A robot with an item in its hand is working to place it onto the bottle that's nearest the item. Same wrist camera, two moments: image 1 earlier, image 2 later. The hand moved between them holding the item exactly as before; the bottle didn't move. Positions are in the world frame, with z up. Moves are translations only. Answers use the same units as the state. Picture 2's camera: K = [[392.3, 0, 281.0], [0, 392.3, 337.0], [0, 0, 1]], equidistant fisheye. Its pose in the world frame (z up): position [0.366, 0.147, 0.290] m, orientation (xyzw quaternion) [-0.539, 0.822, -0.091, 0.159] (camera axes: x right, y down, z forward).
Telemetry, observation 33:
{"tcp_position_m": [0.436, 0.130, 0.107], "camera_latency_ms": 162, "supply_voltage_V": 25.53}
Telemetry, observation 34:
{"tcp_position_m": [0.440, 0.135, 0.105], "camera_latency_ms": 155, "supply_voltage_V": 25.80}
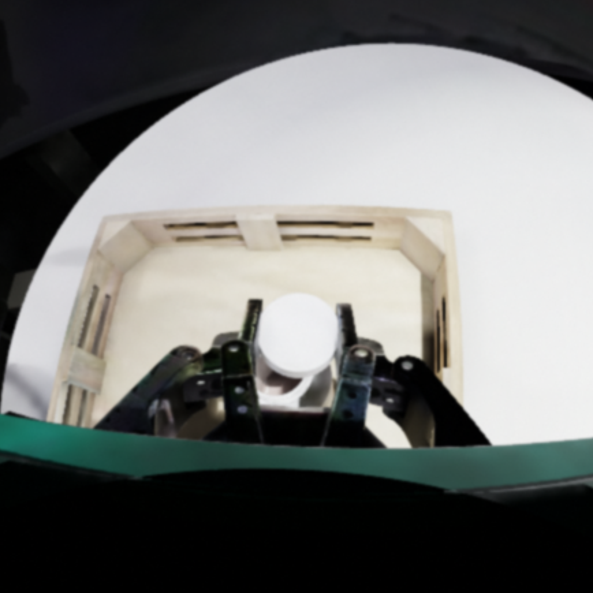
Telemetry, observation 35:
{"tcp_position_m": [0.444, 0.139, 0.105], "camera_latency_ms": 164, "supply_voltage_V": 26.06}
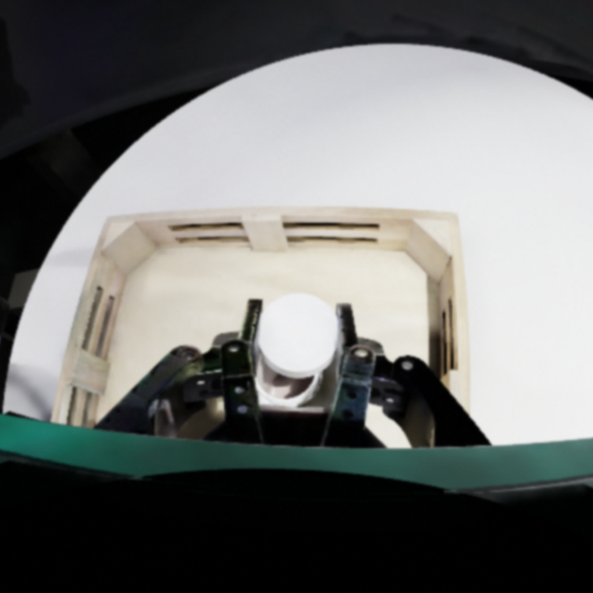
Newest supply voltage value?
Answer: 26.06 V
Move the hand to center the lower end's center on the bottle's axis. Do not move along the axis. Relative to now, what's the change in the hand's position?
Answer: [-0.009, 0.012, 0.000]
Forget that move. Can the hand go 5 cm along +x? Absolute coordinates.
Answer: [0.494, 0.139, 0.105]
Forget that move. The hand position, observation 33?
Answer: [0.436, 0.130, 0.107]
